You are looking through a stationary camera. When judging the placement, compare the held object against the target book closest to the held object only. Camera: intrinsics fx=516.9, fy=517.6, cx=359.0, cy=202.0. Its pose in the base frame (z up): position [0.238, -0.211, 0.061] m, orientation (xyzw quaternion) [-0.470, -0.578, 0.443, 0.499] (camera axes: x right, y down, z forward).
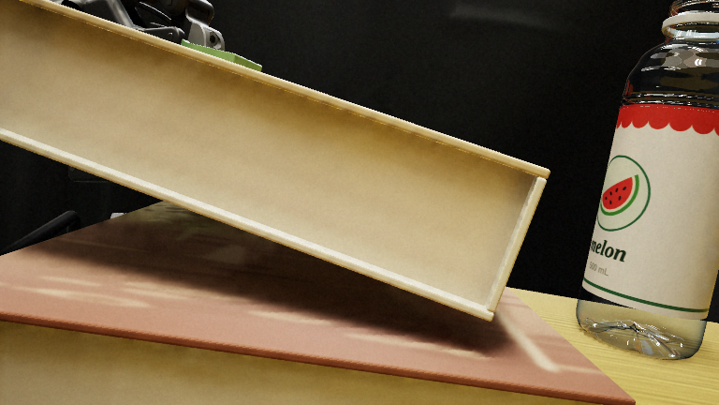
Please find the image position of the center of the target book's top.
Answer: (309, 237)
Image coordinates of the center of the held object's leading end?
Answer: (301, 180)
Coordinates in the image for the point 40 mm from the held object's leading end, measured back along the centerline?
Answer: (326, 102)
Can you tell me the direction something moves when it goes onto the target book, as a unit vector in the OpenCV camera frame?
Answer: [-0.16, 0.98, 0.11]
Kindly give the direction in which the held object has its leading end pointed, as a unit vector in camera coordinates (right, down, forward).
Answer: [-0.32, 0.94, 0.15]
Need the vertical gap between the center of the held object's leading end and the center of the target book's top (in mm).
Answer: 26.0 mm
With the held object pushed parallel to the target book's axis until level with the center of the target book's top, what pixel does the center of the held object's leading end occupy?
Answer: (294, 232)
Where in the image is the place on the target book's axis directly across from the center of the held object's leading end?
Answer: (318, 184)
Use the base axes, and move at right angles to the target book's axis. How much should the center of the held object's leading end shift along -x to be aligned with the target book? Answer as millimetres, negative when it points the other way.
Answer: -8.0
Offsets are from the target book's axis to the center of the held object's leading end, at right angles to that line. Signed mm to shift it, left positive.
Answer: -8.0 mm
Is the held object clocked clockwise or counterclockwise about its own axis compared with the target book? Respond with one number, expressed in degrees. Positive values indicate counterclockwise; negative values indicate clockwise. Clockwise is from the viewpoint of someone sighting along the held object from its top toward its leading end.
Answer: -9.9
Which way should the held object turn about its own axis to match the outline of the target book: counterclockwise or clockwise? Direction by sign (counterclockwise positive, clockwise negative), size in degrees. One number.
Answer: 9.9
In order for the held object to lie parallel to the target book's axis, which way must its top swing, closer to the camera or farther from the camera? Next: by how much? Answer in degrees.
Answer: farther, 3.3°
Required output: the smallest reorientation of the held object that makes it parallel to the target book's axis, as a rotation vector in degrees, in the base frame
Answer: [10, -2, 0]
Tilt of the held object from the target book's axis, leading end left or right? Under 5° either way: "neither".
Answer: left
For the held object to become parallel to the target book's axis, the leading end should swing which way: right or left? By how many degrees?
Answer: right, 9.1°
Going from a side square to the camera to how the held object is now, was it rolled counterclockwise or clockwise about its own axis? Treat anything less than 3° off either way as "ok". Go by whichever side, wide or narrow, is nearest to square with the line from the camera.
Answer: clockwise
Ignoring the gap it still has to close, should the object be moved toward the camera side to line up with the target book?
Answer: Yes
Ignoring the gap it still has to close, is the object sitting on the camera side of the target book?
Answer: No
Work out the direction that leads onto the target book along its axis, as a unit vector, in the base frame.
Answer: [0.00, 0.00, -1.00]
